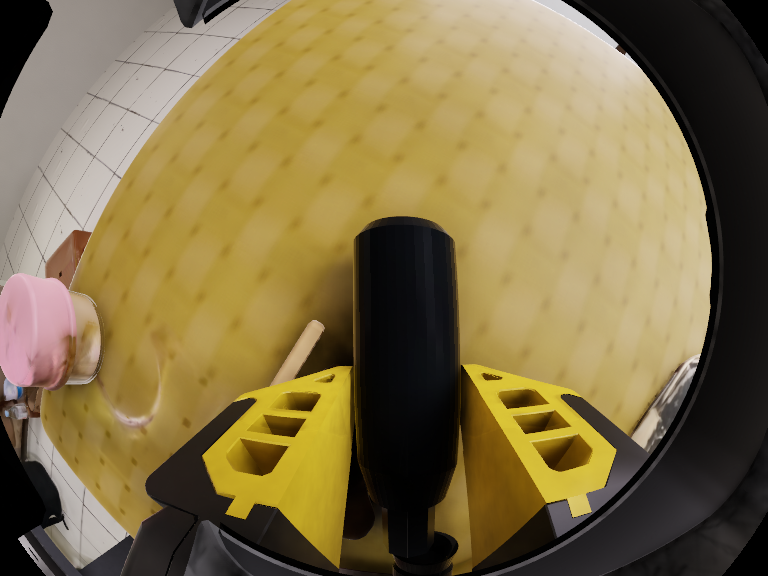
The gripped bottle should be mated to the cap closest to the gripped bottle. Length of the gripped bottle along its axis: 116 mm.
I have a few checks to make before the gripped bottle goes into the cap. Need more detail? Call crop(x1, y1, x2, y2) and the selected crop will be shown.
crop(290, 296, 570, 576)
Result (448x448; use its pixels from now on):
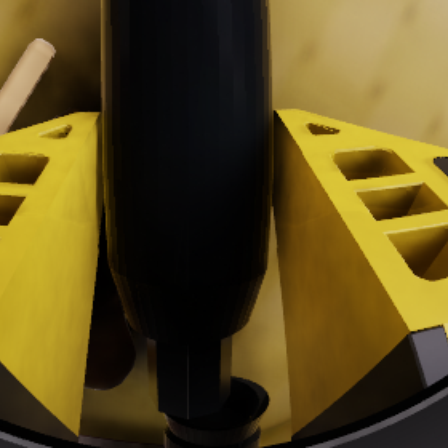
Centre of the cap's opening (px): (215, 401)
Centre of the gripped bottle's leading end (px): (189, 395)
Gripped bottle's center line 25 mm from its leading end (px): (190, 311)
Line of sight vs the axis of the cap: 50 degrees
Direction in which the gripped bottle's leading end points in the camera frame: [0.02, 0.99, -0.15]
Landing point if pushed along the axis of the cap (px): (188, 408)
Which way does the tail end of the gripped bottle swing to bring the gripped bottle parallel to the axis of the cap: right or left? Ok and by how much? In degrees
1 degree right
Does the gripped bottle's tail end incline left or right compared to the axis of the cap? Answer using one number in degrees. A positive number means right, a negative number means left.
-1
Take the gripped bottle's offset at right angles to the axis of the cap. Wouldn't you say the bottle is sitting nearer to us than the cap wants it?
Yes
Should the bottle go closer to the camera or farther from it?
Farther
